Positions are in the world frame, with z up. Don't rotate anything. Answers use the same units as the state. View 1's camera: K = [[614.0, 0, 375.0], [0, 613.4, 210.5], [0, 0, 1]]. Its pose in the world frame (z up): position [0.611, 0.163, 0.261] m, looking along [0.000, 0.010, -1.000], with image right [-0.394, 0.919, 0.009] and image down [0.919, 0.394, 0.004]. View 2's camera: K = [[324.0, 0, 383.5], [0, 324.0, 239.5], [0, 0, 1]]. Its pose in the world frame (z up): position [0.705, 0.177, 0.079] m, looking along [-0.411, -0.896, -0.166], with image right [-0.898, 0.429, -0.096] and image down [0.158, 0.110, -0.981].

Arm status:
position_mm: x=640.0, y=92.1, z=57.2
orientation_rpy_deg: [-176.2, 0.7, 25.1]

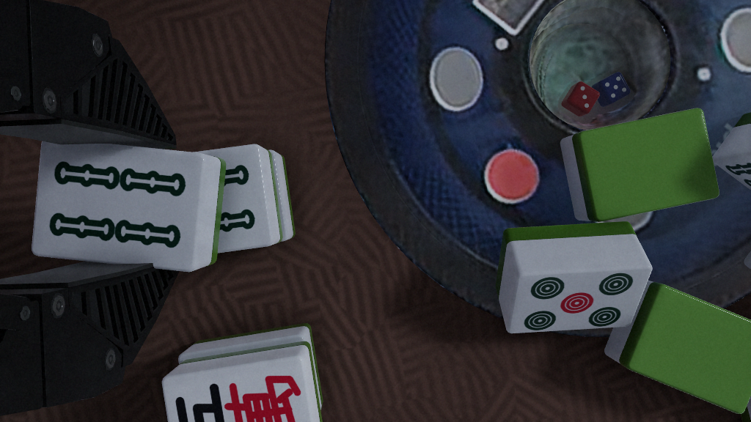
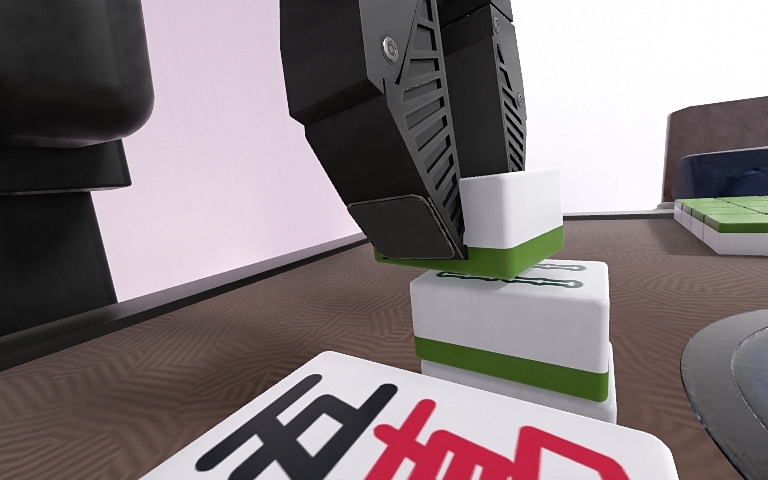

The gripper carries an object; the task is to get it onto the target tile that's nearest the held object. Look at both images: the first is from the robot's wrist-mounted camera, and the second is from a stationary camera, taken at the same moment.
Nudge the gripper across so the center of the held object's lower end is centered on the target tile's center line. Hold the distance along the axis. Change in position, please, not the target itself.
x=-5.8, y=13.0, z=0.0
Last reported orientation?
[-176.2, 0.7, 25.1]
